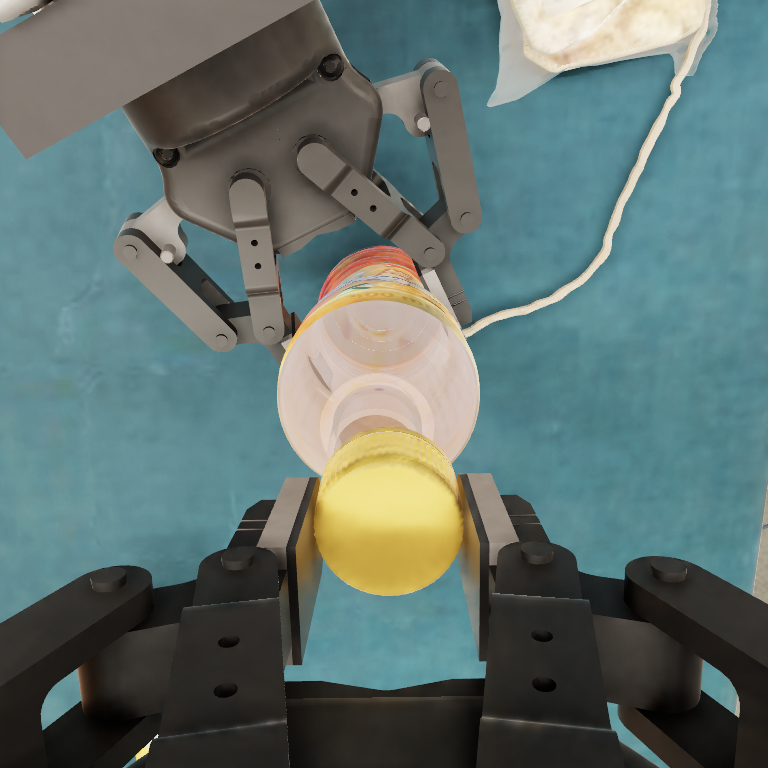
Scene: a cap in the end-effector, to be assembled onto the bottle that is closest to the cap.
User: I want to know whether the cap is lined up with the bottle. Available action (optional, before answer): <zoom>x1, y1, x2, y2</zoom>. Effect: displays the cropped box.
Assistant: <zoom>250, 360, 520, 630</zoom>
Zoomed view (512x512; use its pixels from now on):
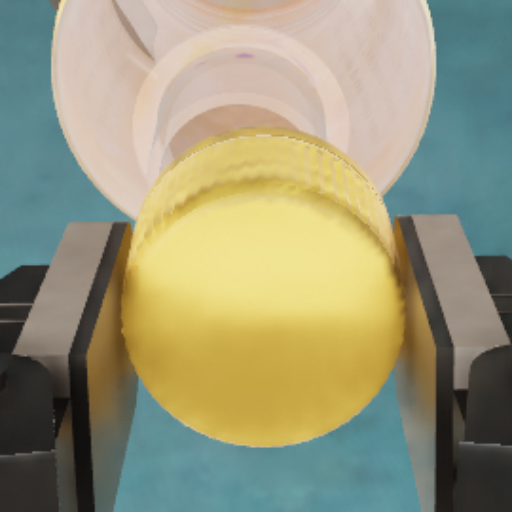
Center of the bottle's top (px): (239, 180)
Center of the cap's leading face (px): (263, 251)
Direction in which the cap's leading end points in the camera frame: [0.00, -0.21, 0.98]
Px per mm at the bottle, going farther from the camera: 6.9
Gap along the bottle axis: 27 mm
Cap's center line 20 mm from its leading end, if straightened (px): (261, 332)
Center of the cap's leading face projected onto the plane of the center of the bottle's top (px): (264, 168)

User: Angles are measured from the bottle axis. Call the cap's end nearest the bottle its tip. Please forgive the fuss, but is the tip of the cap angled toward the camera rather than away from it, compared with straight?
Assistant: No

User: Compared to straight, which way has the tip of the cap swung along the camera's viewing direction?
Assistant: Away from the camera

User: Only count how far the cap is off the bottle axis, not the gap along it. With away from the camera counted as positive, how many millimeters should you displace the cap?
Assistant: 2 mm
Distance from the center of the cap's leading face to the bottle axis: 4 mm
